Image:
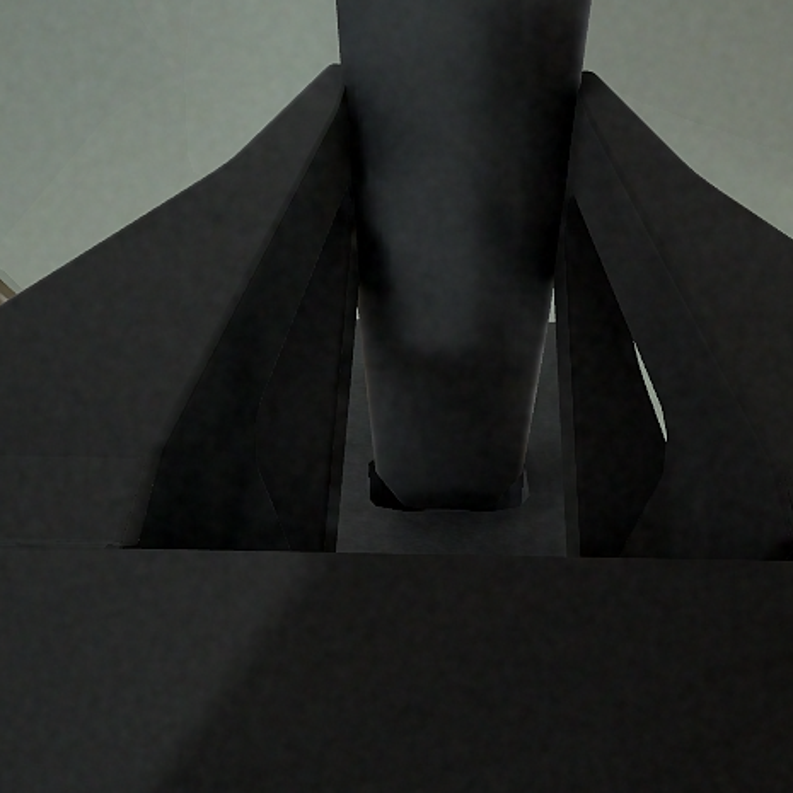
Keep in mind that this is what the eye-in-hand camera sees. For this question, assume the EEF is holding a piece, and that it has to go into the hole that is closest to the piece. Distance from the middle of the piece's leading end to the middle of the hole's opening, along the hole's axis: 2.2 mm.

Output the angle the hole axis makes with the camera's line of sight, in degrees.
54.9
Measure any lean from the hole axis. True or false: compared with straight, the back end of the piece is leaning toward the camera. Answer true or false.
true
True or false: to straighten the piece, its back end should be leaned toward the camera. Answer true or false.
false
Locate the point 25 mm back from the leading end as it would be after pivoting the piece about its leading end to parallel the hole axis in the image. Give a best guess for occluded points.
(450, 361)
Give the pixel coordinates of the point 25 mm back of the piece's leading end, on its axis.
(451, 377)
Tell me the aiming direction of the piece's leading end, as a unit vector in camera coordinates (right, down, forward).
[-0.03, 0.68, 0.74]
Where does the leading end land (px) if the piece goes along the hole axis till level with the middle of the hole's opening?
(447, 498)
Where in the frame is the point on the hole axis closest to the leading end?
(447, 469)
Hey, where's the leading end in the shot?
(448, 488)
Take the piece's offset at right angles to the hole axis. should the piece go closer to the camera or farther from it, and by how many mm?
farther from the camera, 6 mm
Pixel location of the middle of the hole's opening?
(447, 479)
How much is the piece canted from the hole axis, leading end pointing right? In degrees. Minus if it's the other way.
-0.6
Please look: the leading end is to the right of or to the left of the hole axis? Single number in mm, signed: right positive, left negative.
0
